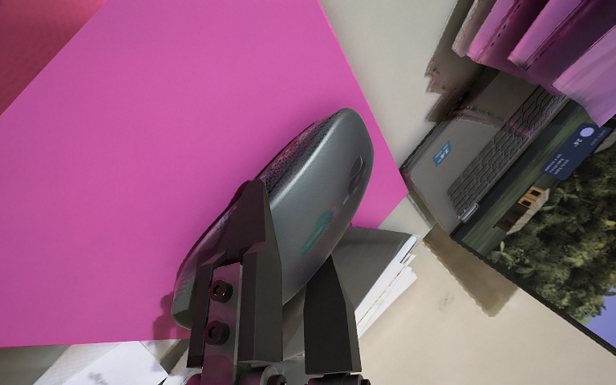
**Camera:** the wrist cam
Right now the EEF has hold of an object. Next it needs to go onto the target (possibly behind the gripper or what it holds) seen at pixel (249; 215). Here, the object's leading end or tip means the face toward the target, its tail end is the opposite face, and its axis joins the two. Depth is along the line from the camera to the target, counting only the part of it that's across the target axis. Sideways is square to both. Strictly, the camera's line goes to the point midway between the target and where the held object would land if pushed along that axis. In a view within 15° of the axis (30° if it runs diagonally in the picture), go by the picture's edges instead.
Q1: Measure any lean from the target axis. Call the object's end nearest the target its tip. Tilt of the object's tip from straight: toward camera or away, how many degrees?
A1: Away, 6°
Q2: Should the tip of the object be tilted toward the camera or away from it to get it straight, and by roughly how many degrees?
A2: Toward the camera, 6°
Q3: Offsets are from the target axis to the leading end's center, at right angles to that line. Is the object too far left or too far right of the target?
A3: right
